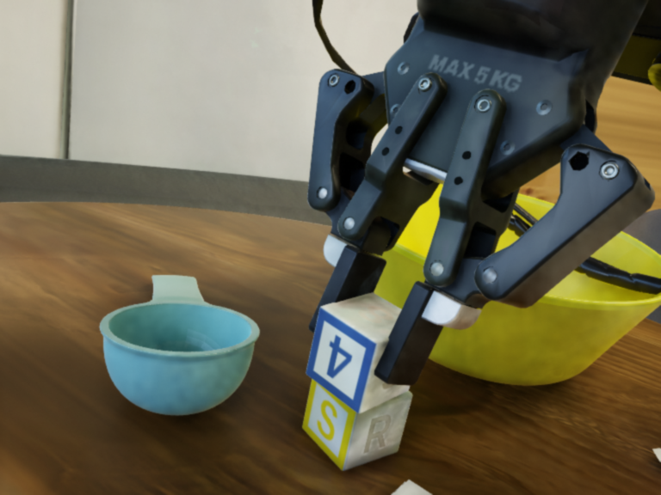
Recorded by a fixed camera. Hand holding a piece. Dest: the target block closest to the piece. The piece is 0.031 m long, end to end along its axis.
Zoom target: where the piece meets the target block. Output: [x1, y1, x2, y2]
[210, 280, 400, 470]
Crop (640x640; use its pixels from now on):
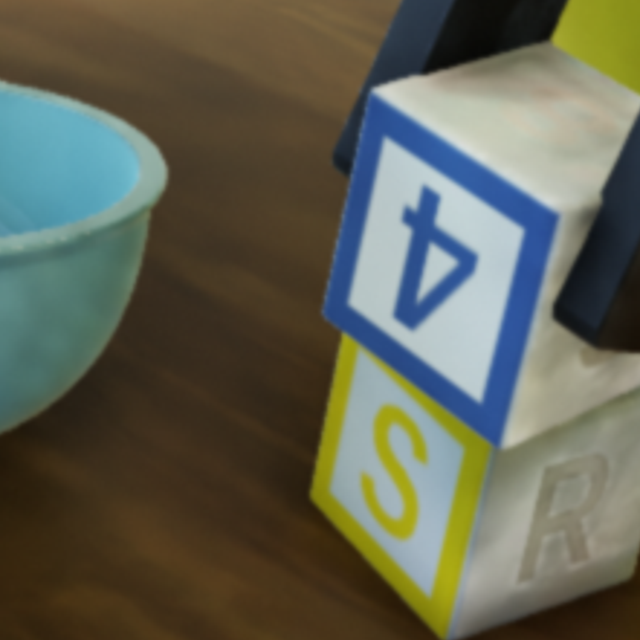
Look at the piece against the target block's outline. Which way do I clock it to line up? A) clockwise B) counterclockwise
A
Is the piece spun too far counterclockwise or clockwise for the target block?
Counterclockwise
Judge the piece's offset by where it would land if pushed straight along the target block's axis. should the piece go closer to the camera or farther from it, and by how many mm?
farther from the camera, 7 mm
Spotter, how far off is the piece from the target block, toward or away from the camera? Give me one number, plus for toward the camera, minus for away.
+7 mm
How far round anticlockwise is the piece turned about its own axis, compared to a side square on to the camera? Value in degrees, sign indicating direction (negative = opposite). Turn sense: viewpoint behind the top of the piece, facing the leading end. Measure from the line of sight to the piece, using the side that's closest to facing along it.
-36
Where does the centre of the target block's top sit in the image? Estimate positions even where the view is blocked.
(515, 341)
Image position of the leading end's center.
(495, 346)
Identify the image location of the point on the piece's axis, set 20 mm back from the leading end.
(530, 198)
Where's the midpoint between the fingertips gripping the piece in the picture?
(502, 261)
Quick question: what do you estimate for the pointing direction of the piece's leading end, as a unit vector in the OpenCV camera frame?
[-0.18, 0.91, 0.36]
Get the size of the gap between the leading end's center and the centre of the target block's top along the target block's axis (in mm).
3
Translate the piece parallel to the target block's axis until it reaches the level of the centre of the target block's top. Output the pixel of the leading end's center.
(490, 366)
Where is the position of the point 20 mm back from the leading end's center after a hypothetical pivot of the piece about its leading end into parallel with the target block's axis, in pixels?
(528, 197)
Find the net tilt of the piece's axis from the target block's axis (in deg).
1
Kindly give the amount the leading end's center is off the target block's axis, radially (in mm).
7
